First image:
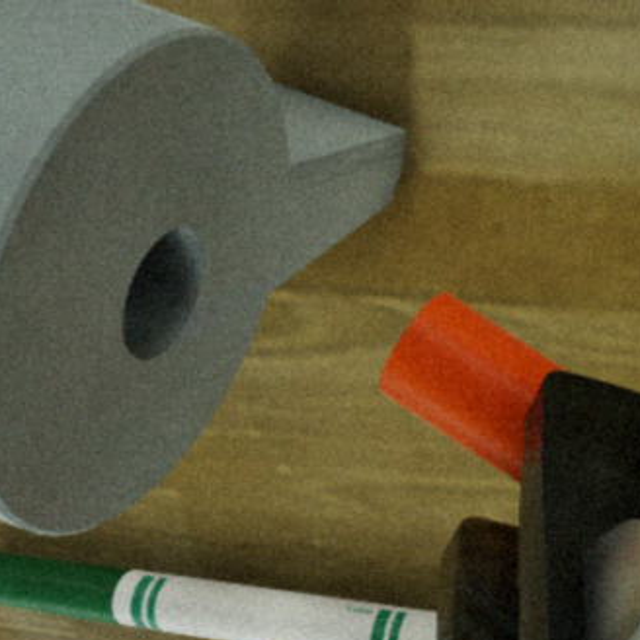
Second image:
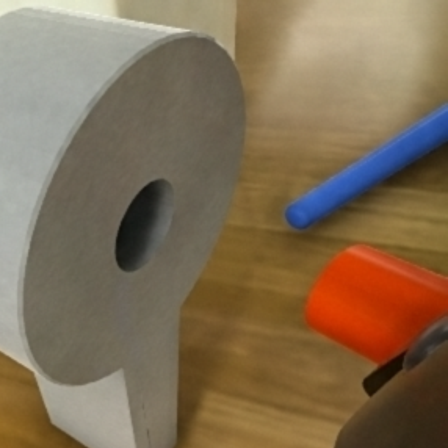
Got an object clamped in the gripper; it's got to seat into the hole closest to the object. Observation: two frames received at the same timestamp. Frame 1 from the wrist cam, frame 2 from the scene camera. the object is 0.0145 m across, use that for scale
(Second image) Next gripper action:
Swing the object's rear end 4° toward the top of the picture and 12° to the far side, pivoting on its leading end. Shift the object 2 mm toward the bottom of the picture and 5 mm to the near side. Then push it straight in.
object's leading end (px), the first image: [413, 341]
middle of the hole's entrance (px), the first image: [165, 294]
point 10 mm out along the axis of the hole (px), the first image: [239, 323]
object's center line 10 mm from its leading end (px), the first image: [482, 386]
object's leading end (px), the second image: [338, 288]
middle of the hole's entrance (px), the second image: [145, 226]
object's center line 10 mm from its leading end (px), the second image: [403, 318]
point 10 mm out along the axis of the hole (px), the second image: [196, 246]
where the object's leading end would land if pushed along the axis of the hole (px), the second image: [162, 221]
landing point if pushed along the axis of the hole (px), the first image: [180, 254]
